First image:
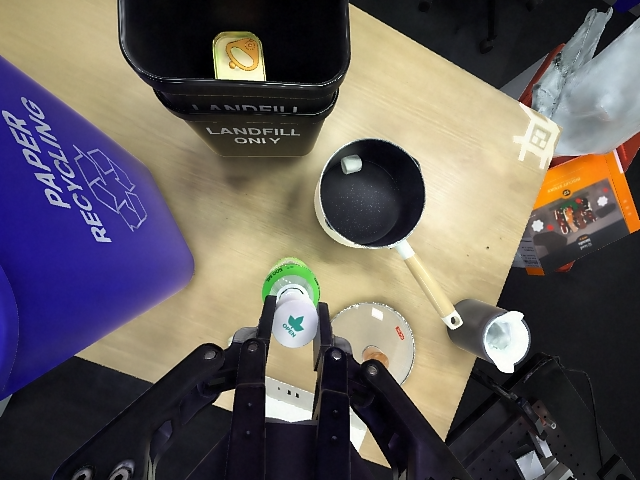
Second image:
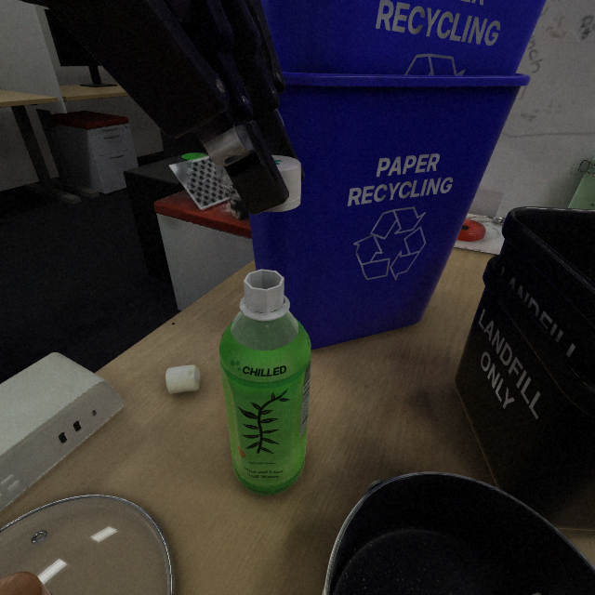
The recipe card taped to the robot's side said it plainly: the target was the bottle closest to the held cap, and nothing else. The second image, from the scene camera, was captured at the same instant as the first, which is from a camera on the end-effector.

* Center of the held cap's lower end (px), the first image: [294, 314]
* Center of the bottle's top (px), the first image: [292, 305]
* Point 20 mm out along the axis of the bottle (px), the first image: [293, 311]
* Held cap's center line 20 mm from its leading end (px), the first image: [295, 323]
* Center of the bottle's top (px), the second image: [264, 279]
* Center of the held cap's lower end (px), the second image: [272, 202]
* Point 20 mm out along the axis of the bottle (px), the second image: [263, 250]
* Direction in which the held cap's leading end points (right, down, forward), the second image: [-0.02, 0.82, 0.57]
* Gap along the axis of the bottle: 49.2 mm
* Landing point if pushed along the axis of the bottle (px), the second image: [273, 280]
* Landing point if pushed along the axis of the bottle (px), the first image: [292, 299]

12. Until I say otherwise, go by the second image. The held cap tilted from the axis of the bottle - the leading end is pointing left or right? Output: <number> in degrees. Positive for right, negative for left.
0

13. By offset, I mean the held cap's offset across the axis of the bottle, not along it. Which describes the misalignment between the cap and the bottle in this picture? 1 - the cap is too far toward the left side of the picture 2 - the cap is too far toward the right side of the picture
2

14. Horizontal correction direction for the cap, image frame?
left

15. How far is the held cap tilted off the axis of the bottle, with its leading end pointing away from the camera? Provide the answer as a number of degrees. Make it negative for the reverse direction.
0

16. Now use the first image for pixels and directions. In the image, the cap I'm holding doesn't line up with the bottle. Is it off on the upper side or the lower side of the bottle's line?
upper

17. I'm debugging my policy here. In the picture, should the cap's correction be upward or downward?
Downward
